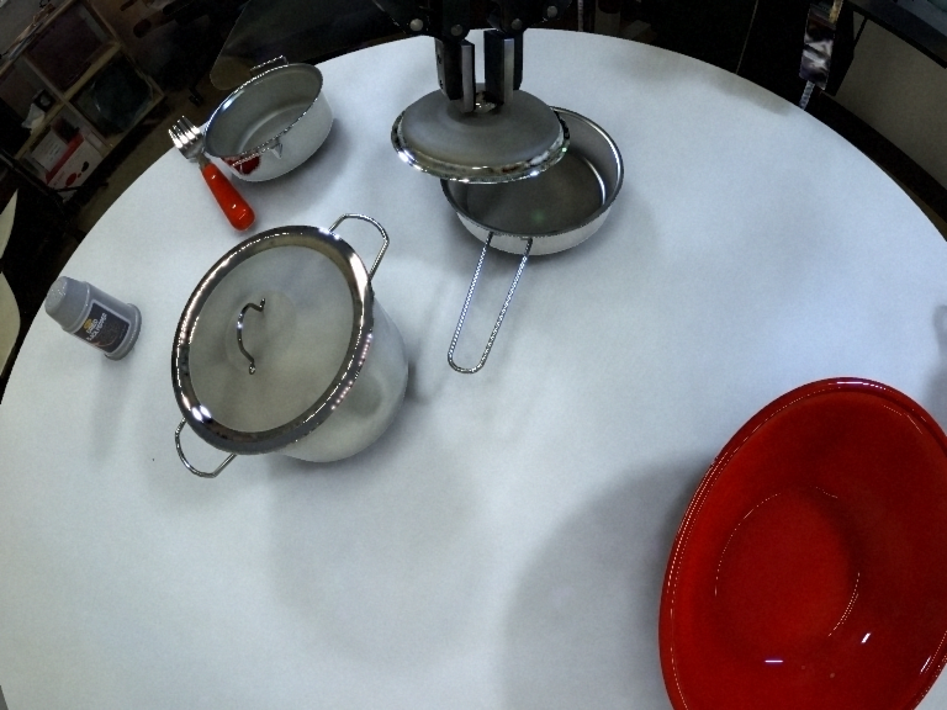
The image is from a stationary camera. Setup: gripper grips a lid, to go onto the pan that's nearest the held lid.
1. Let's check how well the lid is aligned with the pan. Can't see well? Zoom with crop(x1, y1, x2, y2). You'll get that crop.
crop(230, 0, 750, 520)
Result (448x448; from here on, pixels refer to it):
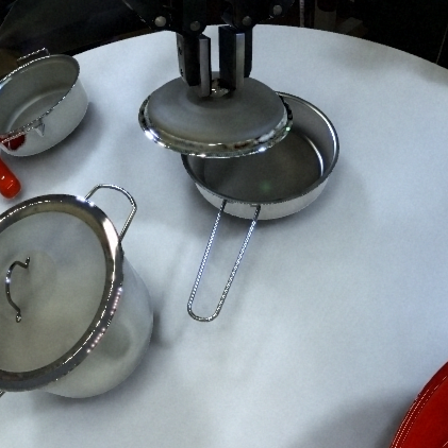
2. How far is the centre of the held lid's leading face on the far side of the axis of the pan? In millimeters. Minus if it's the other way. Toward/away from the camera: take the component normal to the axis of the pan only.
17.5
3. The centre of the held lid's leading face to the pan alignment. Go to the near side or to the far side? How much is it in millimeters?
17.5 mm to the near side
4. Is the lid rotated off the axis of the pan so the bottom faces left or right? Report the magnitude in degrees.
9° left
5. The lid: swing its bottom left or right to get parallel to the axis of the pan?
Right
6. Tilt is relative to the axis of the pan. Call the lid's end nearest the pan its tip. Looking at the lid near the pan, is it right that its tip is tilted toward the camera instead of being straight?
Yes
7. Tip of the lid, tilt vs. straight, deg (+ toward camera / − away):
9°
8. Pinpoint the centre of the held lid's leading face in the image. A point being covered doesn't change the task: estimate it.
(215, 110)
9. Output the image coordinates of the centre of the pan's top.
(259, 139)
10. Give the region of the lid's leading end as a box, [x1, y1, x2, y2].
[138, 75, 292, 157]
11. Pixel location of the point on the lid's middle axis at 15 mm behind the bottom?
(216, 90)
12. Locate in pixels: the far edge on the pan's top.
(250, 90)
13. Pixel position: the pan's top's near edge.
(269, 204)
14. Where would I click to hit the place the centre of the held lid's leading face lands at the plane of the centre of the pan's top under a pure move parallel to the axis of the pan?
(218, 125)
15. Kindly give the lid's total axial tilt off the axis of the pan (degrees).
13
